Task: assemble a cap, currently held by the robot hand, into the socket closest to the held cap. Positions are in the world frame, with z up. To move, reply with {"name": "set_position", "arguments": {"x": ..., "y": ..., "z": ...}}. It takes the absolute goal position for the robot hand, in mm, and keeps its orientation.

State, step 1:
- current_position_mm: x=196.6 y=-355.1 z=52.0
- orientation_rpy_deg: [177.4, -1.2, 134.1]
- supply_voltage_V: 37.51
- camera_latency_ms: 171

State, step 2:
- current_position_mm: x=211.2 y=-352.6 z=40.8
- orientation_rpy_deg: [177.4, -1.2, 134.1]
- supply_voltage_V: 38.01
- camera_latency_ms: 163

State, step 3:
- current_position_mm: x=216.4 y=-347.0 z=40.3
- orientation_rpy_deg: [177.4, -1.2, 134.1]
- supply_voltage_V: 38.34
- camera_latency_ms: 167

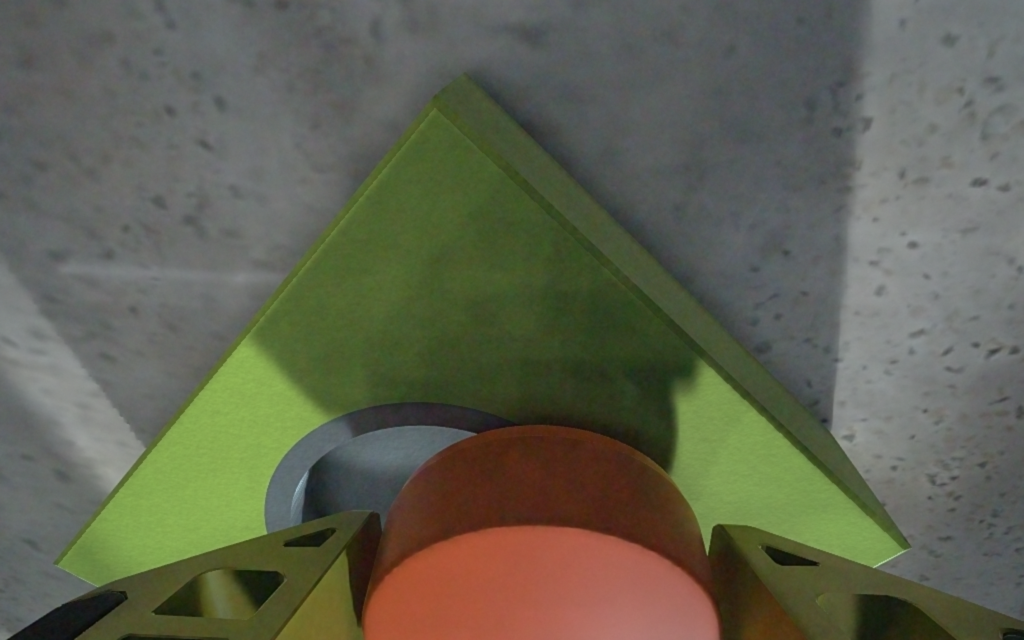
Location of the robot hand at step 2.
x=211.2 y=-352.6 z=40.8
